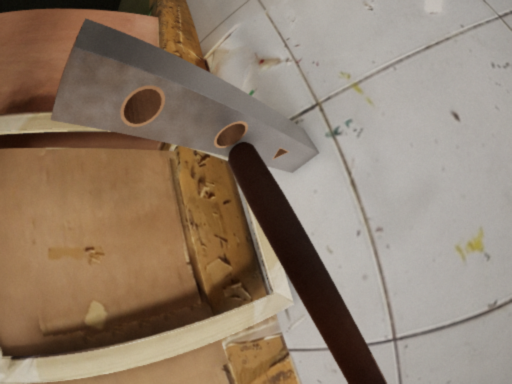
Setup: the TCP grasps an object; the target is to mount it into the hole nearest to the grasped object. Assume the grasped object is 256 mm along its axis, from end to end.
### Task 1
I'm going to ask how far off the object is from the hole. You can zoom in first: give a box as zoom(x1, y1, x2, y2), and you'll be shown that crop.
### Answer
zoom(160, 80, 340, 260)
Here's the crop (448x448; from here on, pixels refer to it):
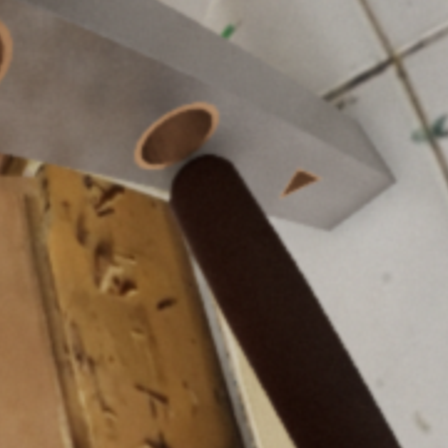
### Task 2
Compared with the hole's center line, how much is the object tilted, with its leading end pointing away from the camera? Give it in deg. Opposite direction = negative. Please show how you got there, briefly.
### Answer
If it were straight, the object would be seen about 59° from end-on
It's seen about 46° from end-on
Its tail end leans 59 - 46 = 13° toward the camera, so its leading end points away from the camera
Final answer: 13
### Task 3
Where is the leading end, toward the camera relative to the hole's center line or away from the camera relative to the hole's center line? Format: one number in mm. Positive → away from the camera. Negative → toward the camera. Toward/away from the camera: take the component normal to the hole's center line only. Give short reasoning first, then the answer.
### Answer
Leading end at (196, 178), hole at (176, 137)
Gap along the axis ≈ 7.5 mm
Pushed straight in, it lands at (188, 160)
Its miss has a component of 25.5 px away from the camera
Scale that way ≈ 1.81 px/mm
Offset = 25.5 / 1.81 = 14.1 mm
Final answer: 14.1
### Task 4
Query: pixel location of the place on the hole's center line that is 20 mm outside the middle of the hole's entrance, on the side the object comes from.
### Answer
(201, 189)
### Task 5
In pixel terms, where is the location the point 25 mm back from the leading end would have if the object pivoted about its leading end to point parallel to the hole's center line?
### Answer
(228, 244)
